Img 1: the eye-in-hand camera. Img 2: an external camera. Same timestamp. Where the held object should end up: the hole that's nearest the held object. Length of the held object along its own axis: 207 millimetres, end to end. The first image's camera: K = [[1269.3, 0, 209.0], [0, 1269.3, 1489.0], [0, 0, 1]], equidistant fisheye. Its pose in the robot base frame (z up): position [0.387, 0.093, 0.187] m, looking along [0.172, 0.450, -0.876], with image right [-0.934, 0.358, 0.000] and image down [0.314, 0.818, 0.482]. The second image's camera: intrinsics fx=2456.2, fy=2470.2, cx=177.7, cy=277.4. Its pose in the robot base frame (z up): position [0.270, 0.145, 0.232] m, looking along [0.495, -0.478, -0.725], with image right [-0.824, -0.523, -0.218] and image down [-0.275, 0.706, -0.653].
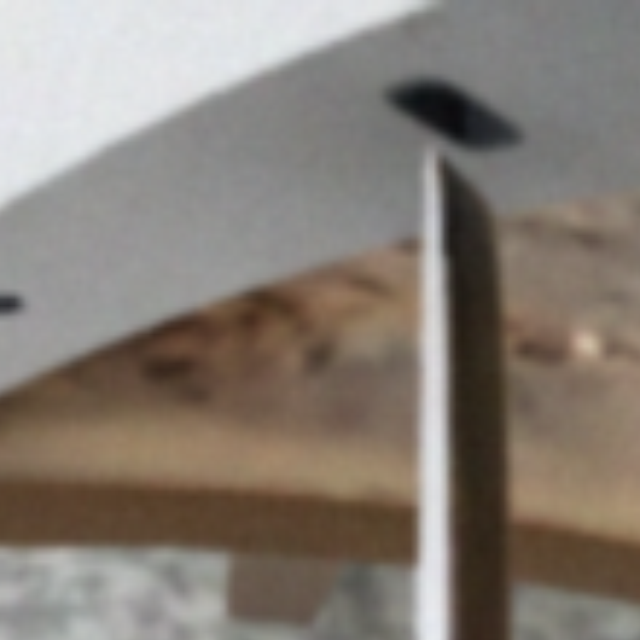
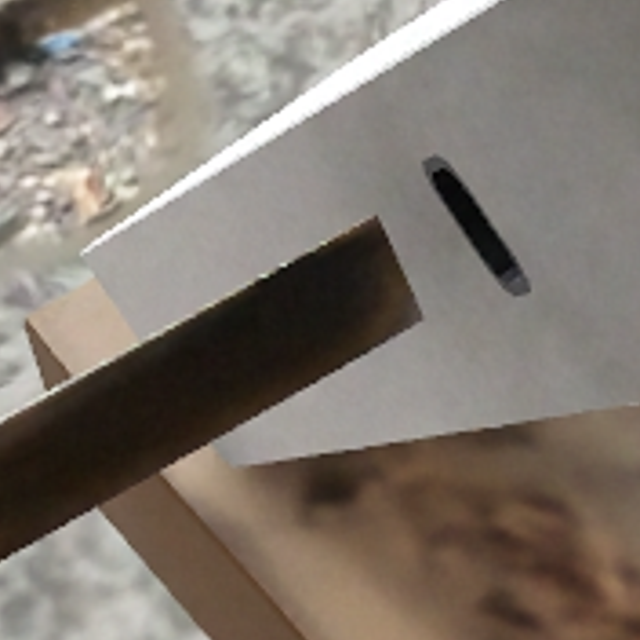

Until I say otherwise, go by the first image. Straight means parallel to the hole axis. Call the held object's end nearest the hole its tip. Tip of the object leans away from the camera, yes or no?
Yes
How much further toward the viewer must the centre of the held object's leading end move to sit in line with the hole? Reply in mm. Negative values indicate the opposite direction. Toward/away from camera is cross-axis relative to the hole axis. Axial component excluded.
-2
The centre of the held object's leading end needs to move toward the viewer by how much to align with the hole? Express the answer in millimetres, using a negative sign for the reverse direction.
-2
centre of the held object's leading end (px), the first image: (461, 178)
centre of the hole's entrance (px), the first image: (455, 116)
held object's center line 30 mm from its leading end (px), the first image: (466, 491)
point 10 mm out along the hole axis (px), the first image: (458, 211)
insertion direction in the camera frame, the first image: [0.00, -0.88, -0.48]
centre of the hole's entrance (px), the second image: (476, 226)
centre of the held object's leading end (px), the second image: (399, 267)
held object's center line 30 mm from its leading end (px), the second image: (68, 451)
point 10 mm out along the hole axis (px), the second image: (377, 299)
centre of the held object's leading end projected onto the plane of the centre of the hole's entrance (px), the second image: (473, 212)
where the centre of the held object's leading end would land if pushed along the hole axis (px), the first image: (458, 107)
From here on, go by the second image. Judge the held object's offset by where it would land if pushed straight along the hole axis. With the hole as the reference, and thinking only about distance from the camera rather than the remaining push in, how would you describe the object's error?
Closer to the camera than the target
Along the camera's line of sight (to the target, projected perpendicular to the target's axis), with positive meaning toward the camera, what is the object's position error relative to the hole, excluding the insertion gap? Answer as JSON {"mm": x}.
{"mm": 1}
